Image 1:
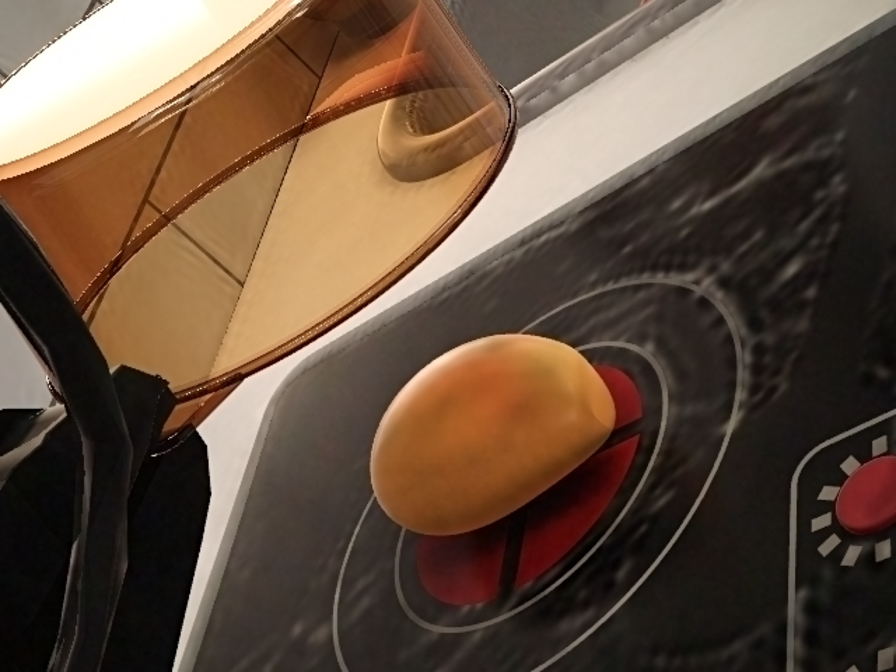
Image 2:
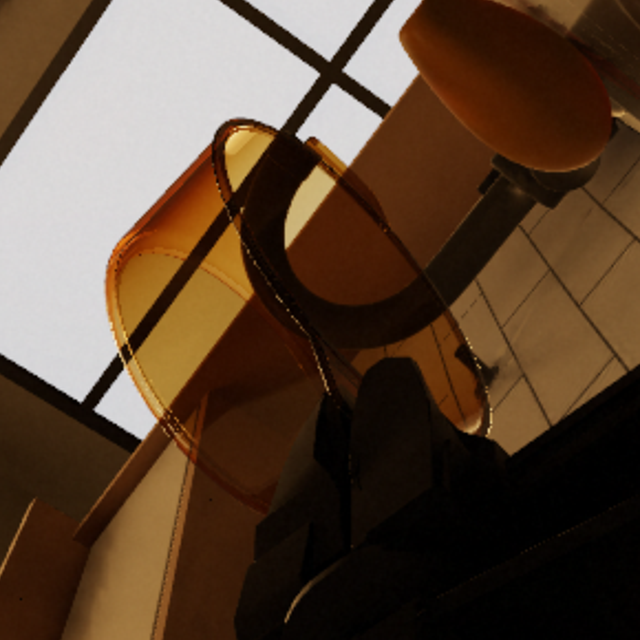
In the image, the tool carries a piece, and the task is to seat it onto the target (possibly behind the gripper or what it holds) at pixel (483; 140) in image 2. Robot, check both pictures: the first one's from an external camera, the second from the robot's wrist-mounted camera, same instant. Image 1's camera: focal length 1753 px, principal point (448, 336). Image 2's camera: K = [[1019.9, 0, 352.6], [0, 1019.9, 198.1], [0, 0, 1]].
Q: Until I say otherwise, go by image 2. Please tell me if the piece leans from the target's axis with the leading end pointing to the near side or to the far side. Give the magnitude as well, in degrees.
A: 4 deg to the near side

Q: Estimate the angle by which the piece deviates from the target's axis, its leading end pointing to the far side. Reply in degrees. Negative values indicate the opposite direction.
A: -4

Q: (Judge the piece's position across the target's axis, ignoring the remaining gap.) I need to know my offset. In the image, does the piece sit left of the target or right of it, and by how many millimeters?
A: Left of it, 3.3 mm

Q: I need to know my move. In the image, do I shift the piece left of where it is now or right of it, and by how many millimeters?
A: Right of it, 3.3 mm

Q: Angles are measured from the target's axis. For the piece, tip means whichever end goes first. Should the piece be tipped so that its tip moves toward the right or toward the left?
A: Its tip should move toward the left.

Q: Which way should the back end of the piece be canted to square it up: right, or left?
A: It should be canted right.
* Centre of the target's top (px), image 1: (423, 394)
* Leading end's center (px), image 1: (280, 238)
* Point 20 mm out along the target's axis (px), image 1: (340, 319)
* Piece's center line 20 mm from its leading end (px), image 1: (211, 134)
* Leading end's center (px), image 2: (362, 271)
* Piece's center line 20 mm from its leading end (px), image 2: (293, 327)
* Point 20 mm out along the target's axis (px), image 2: (424, 217)
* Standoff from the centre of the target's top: 37.3 mm
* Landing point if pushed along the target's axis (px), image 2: (470, 130)
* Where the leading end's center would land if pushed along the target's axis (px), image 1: (438, 382)
